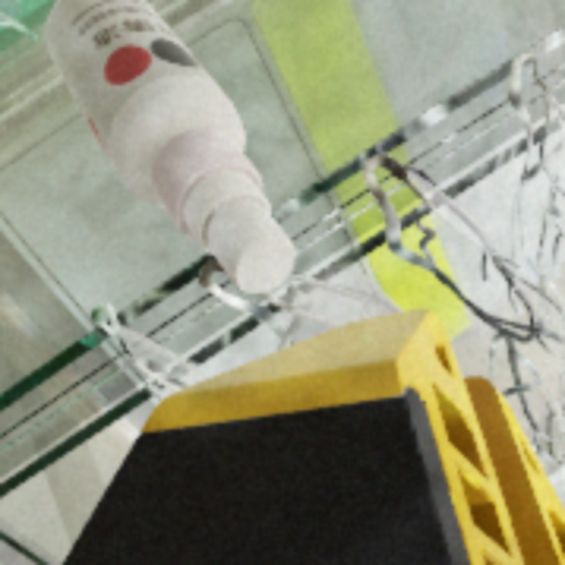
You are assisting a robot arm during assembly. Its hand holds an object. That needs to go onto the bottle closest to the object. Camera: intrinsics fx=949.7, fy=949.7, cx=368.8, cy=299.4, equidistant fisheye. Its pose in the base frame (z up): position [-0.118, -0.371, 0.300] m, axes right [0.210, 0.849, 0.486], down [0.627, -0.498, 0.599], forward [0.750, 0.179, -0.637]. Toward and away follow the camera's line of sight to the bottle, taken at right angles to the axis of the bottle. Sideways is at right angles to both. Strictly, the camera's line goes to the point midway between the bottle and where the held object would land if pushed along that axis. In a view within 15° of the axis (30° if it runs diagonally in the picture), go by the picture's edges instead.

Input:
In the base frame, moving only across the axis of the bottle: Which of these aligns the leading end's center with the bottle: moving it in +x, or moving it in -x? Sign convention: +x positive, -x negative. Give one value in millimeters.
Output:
0.8
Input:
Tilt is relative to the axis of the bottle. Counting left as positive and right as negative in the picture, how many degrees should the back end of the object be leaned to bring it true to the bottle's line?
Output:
5°
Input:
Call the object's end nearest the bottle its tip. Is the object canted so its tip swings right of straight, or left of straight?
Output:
Left
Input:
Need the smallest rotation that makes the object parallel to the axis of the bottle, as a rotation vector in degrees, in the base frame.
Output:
[3, 8, 0]
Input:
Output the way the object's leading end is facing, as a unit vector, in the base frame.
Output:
[0.14, -0.06, -0.99]
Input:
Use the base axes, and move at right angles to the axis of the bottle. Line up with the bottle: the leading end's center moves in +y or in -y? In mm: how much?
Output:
-y, 4.6 mm
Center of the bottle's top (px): (265, 267)
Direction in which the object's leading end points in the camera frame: [-0.50, -0.48, 0.72]
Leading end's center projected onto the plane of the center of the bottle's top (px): (286, 251)
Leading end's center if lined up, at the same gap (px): (311, 330)
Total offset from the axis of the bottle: 4.7 mm
